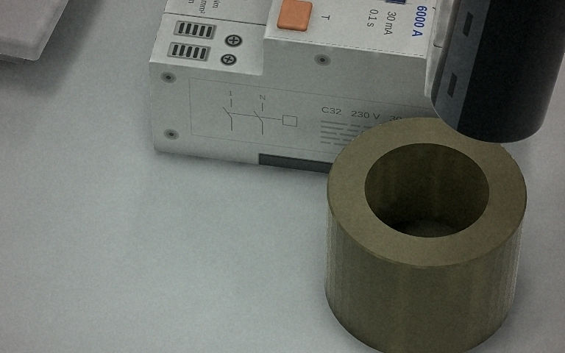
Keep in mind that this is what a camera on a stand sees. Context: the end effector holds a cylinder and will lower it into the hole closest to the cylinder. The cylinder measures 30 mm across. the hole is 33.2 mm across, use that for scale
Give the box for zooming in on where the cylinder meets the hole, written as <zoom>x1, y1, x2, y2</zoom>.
<zoom>225, 0, 565, 340</zoom>
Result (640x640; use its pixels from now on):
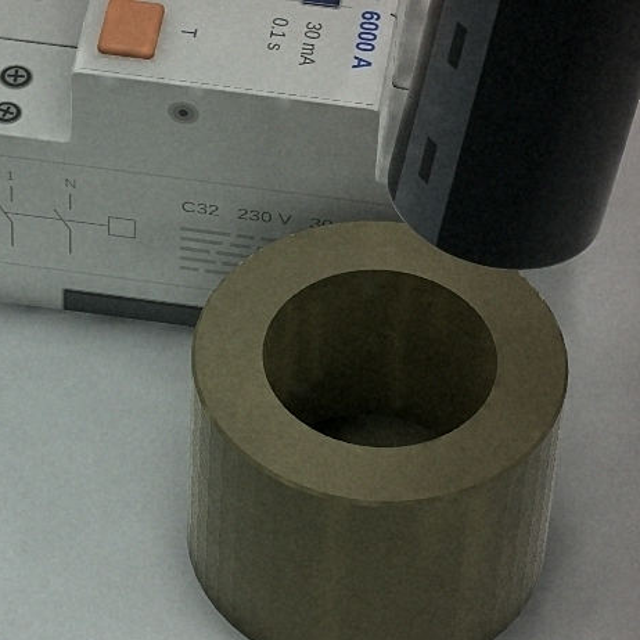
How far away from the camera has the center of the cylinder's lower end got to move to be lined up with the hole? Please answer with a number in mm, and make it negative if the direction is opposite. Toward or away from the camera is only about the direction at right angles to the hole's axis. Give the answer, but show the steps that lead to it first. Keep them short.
Lower end at (493, 203), hole at (379, 356)
Gap along the axis ≈ 30.2 mm
Pushed straight in, it lands at (477, 348)
Its miss has a component of 17.9 px away from the camera
Scale that way ≈ 5.32 px/mm
Offset = 17.9 / 5.32 = 3.4 mm
So: -3.4
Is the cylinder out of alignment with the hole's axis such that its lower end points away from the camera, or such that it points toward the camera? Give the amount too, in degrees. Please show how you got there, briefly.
Lower end at (493, 203)
30 mm back along its center line: (540, 28)
If it were straight, that would be at (510, 46)
The difference has a component of 24.5 px away from the camera
At about 5.36 px/mm, that's 24.5 / 5.36 = 4.6 mm
Its rear end leans asin(4.6 / 30) = 9° that way, so its lower end points toward the camera
So: 9° toward
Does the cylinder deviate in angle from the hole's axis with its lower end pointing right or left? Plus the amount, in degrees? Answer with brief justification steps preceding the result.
Lower end at (493, 203)
30 mm back along its center line: (540, 28)
If it were straight, that would be at (510, 46)
The difference has a component of 29.1 px right
At about 7.65 px/mm, that's 29.1 / 7.65 = 3.8 mm
Its rear end leans asin(3.8 / 30) = 7° that way, so its lower end points left
So: 7° left
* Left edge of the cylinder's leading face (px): (385, 182)
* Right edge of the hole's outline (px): (497, 368)
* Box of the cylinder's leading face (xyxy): [385, 134, 601, 274]
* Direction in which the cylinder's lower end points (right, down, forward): [-0.15, 0.75, 0.65]
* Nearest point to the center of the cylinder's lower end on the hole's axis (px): (391, 211)
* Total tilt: 11°
